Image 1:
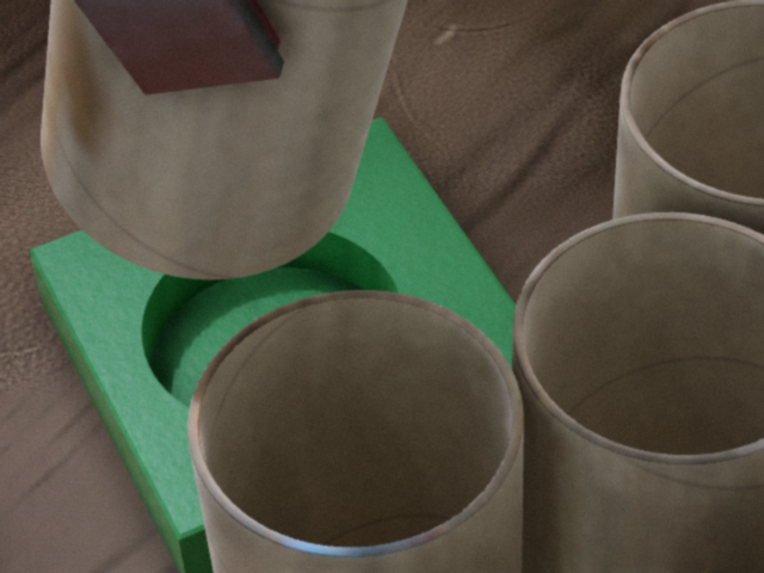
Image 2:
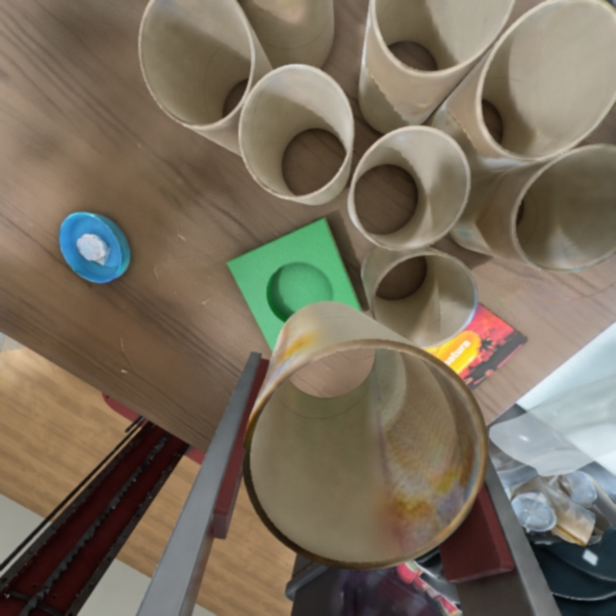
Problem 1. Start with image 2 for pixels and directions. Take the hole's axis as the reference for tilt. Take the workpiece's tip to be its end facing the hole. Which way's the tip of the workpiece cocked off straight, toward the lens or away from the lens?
Away
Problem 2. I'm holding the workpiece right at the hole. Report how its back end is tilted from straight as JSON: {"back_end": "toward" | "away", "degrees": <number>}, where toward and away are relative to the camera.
{"back_end": "toward", "degrees": 14}
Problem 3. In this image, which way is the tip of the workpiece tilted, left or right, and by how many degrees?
Left, 5 degrees
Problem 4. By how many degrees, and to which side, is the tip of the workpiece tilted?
5° to the left
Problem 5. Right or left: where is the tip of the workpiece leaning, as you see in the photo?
left
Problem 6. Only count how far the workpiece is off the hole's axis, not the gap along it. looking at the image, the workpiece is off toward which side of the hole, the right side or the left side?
the right side
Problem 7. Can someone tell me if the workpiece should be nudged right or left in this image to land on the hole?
It should be nudged left.
